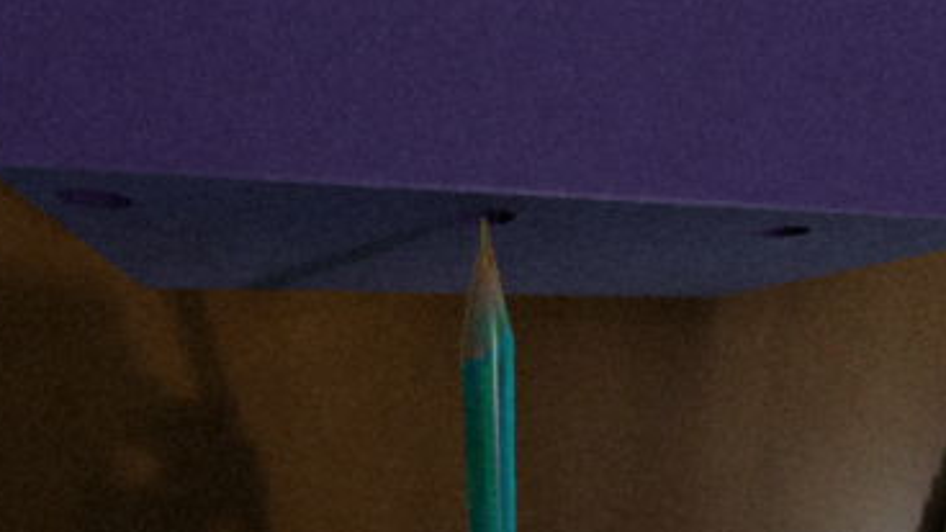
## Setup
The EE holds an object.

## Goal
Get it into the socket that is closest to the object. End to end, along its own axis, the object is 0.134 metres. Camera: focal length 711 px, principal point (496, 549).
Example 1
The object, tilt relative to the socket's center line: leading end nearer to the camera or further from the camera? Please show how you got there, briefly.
If it were straight, the object would be seen about 78° from end-on
It's seen about 92° from end-on
Its rear end leans 92 - 78 = 14° further from the camera, so its leading end points nearer to the camera
Answer: Nearer
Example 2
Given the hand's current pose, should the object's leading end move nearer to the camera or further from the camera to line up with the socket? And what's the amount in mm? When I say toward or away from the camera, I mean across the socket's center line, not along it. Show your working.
Leading end at (483, 217), socket at (486, 218)
Gap along the axis ≈ 0.9 mm
Pushed straight in, it lands at (483, 208)
Its miss has a component of 9.4 px nearer to the camera
Scale that way ≈ 2.01 px/mm
Offset = 9.4 / 2.01 = 4.7 mm
Answer: Further, 4.7 mm
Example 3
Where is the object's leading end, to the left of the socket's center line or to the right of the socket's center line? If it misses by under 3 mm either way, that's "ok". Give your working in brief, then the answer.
Leading end at (483, 217), socket at (486, 218)
Gap along the axis ≈ 0.9 mm
Pushed straight in, it lands at (483, 208)
Its miss has a component of 2.8 px to the left
Scale that way ≈ 8.57 px/mm
Offset = 2.8 / 8.57 = 0.3 mm
Answer: ok
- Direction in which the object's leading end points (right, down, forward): [-0.02, -0.89, -0.46]
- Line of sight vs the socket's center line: 78°
